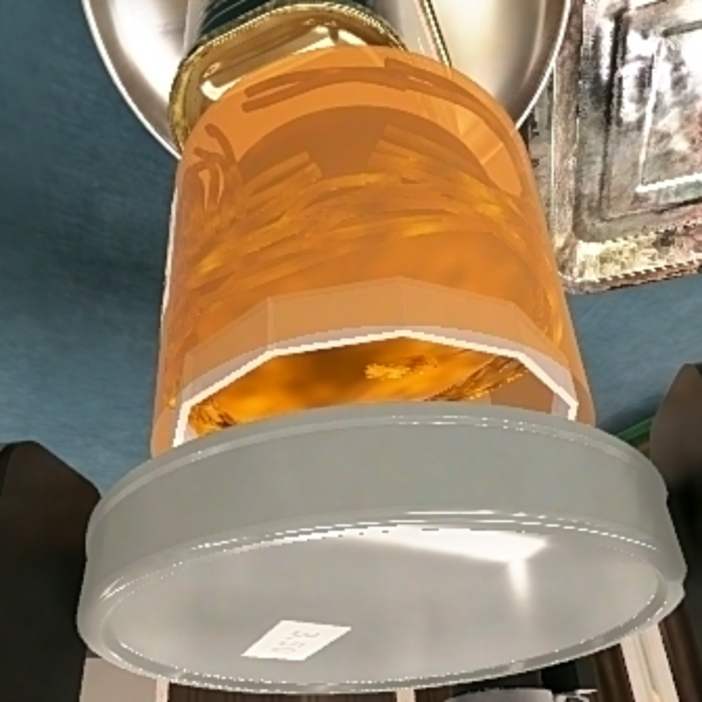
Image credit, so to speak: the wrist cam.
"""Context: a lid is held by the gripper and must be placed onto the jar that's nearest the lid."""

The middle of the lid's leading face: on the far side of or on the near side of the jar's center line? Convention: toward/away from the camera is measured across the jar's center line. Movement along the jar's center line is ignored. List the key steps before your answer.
Leading end at (384, 555), jar at (378, 459)
Gap along the axis ≈ 25.3 mm
Pushed straight on, it lands at (373, 418)
Its miss has a component of 40.8 px to the near side
Scale that way ≈ 2.68 px/mm
Offset = 40.8 / 2.68 = 15.2 mm
So: Near side
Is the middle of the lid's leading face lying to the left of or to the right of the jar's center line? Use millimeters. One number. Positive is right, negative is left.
-0.3
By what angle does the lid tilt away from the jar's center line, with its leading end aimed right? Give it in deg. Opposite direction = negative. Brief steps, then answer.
Leading end at (384, 555)
10 mm back along its center line: (389, 618)
If it were straight, that would be at (390, 618)
The difference has a component of 1.1 px left
At about 6.68 px/mm, that's 1.1 / 6.68 = 0.2 mm
Its rear end leans asin(0.2 / 10) = 1° that way, so its leading end points right
So: +1
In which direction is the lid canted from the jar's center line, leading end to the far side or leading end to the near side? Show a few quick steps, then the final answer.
Leading end at (384, 555)
10 mm back along its center line: (389, 618)
If it were straight, that would be at (390, 618)
The difference has a component of 0.5 px to the near side
At about 1.69 px/mm, that's 0.5 / 1.69 = 0.3 mm
Its rear end leans asin(0.3 / 10) = 2° that way, so its leading end points to the far side
So: Far side
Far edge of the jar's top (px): (384, 532)
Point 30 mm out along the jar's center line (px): (391, 610)
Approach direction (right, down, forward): [-0.09, -0.88, 0.46]
